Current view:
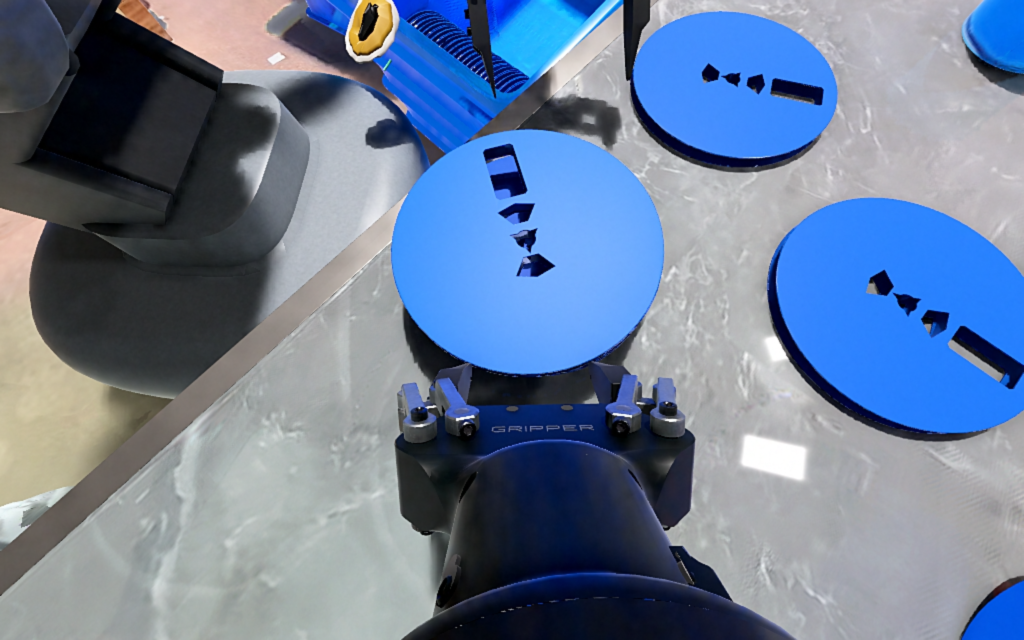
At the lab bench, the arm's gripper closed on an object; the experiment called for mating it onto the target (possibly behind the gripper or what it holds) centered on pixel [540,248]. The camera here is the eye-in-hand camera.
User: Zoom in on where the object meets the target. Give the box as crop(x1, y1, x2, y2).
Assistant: crop(220, 0, 780, 560)
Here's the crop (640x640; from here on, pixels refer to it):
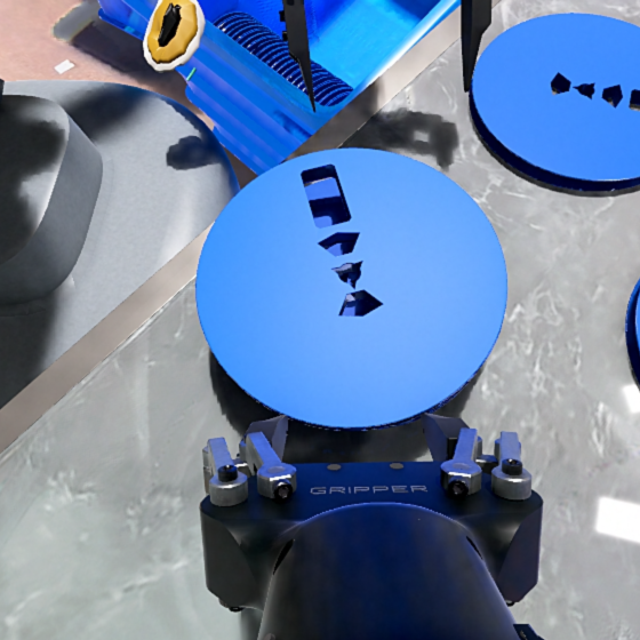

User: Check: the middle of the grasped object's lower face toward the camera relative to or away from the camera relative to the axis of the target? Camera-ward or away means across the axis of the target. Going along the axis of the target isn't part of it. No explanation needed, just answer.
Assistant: toward

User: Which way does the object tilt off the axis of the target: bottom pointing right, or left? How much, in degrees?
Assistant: left, 0.2 degrees

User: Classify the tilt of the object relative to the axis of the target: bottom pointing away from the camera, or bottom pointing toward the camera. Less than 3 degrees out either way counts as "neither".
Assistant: neither

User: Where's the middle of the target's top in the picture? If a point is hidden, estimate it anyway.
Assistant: x=366, y=283

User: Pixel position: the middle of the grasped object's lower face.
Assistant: x=349, y=282

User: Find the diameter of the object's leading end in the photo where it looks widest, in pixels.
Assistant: 299 px

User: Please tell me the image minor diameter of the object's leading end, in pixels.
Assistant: 268 px

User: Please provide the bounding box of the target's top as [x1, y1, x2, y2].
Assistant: [230, 173, 505, 418]

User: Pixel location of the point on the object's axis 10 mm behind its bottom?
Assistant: x=349, y=274

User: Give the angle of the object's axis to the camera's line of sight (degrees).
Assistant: 28.1 degrees

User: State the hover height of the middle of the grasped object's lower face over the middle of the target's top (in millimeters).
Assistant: 19.8 mm

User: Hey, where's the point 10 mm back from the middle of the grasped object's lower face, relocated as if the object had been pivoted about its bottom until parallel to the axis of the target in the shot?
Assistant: x=349, y=273

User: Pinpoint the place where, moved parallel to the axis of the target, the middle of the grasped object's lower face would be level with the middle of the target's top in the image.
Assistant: x=349, y=298

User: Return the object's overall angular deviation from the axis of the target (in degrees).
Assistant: 1.5 degrees
